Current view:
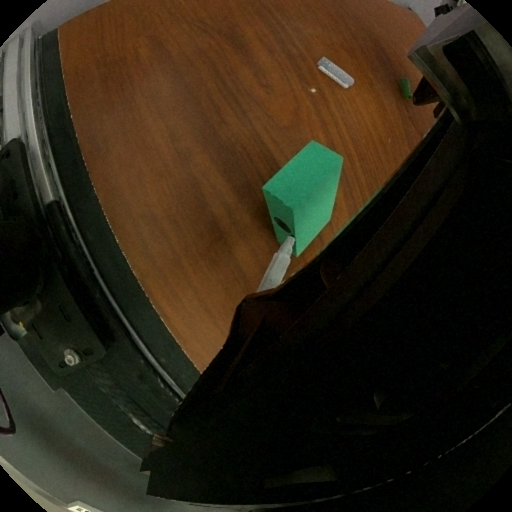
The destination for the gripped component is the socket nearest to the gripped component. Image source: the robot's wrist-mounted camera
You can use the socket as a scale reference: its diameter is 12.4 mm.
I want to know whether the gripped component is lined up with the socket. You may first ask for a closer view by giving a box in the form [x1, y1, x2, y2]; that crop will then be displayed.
[220, 200, 340, 320]
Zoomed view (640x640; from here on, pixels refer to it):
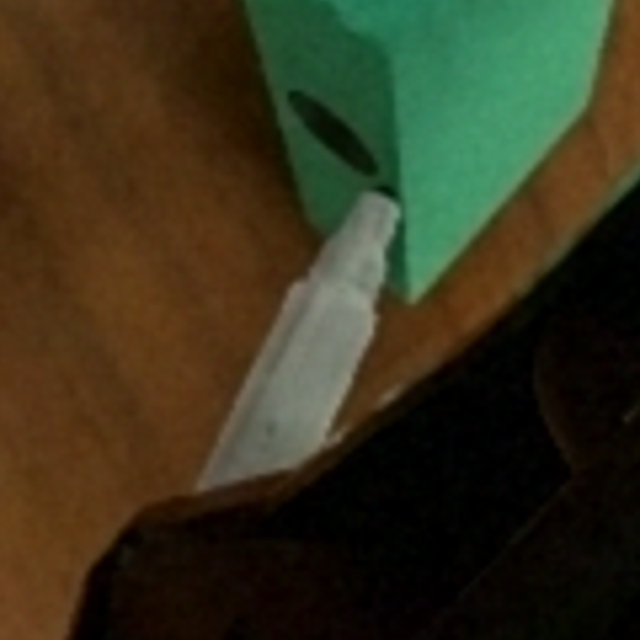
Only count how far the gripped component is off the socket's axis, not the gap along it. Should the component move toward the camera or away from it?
away
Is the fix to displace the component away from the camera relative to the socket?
Yes
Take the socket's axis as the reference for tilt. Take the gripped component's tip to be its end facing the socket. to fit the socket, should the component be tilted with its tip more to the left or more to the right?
right
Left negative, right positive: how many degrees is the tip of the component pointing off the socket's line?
-16°
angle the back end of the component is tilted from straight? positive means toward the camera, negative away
+12°
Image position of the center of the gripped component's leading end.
(387, 186)
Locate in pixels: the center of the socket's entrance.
(332, 133)
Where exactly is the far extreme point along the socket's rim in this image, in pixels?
(324, 143)
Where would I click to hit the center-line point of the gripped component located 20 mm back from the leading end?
(316, 342)
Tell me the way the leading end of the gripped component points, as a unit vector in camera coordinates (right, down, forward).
[0.43, -0.85, 0.29]
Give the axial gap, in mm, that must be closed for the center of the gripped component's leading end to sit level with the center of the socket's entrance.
2.4 mm
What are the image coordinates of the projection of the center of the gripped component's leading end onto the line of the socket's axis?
(318, 147)
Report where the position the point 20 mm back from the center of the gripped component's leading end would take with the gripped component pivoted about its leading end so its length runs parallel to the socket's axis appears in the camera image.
(267, 318)
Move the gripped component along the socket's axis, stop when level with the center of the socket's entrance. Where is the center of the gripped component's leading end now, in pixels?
(402, 171)
